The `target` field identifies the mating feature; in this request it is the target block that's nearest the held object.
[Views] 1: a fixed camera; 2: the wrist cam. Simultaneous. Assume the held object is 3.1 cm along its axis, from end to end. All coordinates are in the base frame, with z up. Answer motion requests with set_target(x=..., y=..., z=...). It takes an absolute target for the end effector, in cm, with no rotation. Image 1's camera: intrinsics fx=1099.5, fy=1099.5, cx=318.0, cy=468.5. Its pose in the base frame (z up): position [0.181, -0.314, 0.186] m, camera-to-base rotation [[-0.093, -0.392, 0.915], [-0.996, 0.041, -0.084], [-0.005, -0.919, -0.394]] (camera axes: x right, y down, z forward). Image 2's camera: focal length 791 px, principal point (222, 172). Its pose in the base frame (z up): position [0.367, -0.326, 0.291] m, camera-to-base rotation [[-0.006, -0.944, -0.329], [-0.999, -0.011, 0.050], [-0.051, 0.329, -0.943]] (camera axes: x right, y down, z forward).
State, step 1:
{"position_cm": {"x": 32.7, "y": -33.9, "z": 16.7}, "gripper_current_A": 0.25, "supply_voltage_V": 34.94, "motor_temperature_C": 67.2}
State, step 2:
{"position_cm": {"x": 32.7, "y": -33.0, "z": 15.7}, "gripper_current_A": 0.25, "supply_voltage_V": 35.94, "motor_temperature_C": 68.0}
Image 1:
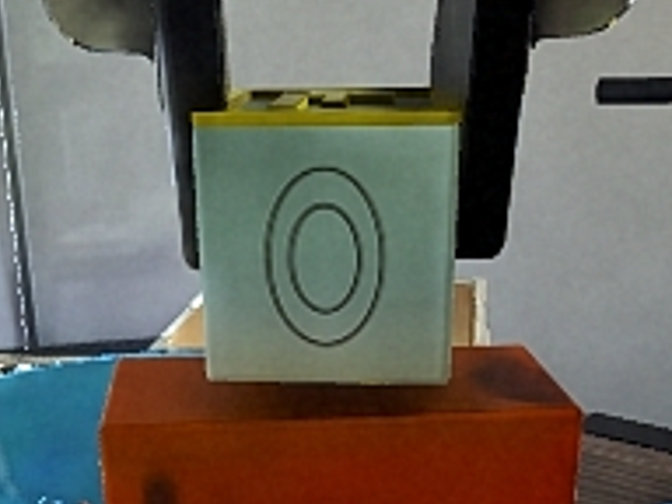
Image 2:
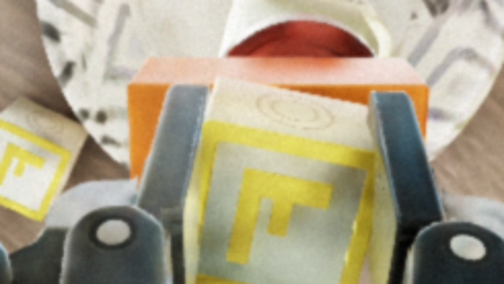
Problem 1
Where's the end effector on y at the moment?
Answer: -33.0
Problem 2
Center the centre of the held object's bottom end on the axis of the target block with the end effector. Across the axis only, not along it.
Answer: set_target(x=32.7, y=-33.0, z=15.7)
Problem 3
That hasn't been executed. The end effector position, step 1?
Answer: {"x": 32.7, "y": -33.9, "z": 16.7}
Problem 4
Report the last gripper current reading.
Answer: 0.25 A
